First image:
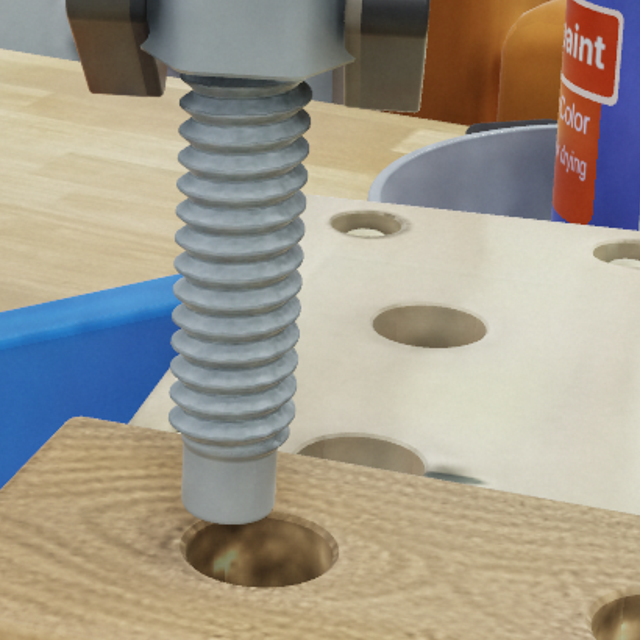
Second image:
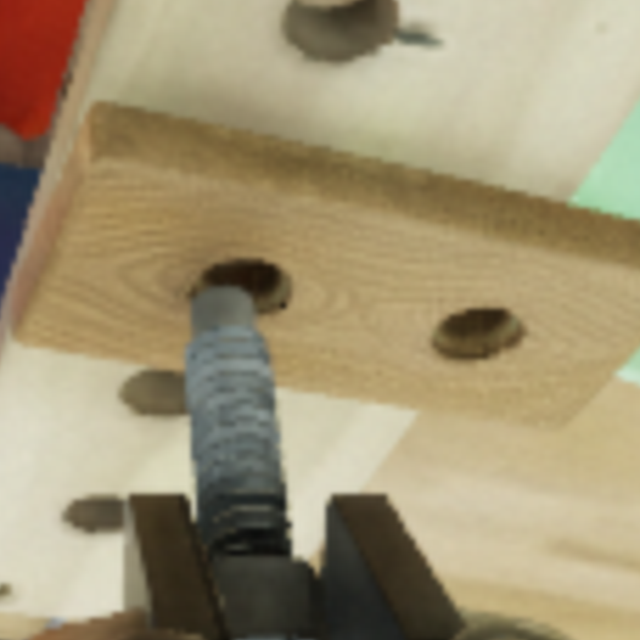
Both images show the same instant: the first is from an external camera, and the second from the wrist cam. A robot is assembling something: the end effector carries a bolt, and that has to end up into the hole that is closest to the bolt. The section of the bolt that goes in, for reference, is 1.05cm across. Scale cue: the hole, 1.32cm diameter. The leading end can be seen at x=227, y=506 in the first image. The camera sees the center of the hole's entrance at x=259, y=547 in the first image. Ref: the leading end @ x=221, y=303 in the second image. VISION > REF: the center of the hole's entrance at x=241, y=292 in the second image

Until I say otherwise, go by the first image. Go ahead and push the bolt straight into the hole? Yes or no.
No. Move the bolt 3 mm right and 2 mm towards the camera. Then slide it straight in.
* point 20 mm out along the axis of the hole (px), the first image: x=265, y=341
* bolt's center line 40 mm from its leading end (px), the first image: x=246, y=76
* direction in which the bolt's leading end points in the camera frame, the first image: [-0.02, 0.96, 0.29]
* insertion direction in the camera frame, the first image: [0.00, 0.95, 0.31]
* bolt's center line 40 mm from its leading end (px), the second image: x=248, y=575
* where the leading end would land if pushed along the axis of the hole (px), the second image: x=220, y=284
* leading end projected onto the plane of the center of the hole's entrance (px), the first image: x=227, y=537
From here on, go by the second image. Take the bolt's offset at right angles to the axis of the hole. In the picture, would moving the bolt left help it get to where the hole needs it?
No
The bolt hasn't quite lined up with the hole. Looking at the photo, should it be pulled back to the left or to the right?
It should be pulled back to the right.
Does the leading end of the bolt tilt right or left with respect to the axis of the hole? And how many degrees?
left, 1°
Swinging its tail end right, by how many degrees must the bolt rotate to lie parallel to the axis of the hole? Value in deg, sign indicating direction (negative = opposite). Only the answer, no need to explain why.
-1
